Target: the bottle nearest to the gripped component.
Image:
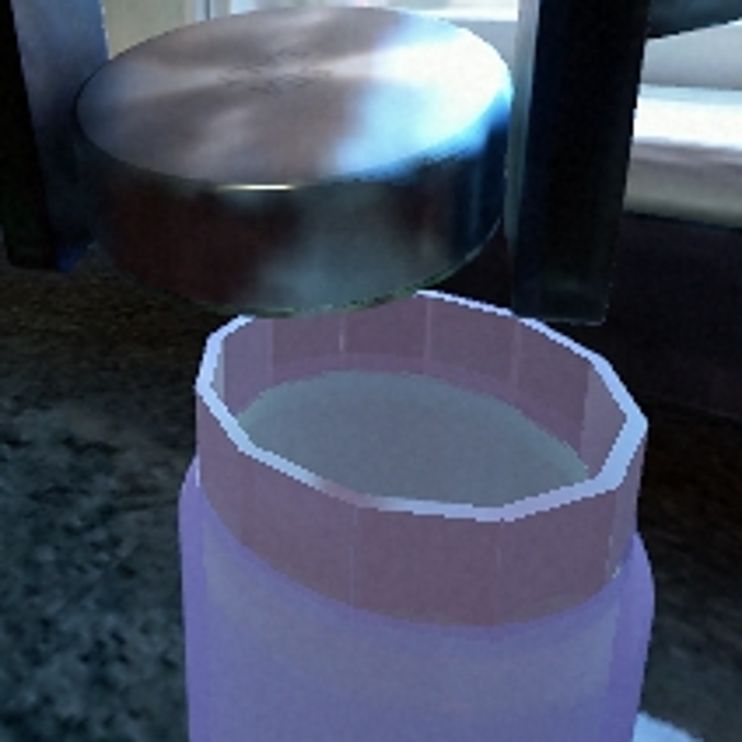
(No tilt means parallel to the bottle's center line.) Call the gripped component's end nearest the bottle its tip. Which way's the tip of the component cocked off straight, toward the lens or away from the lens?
Away
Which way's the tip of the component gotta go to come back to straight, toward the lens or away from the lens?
Toward
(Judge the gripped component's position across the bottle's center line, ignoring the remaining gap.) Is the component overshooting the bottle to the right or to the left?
left
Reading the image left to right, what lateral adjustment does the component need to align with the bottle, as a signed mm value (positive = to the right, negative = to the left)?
+11.9 mm
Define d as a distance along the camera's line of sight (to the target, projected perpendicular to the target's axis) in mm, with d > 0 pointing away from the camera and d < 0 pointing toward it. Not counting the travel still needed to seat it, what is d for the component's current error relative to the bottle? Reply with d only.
16.2
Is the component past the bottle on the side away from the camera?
Yes
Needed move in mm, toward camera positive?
16.2 mm
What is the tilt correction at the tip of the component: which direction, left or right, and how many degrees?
Left, 3°
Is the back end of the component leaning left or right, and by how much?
Left, 3°
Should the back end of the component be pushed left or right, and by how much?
Right, 3°
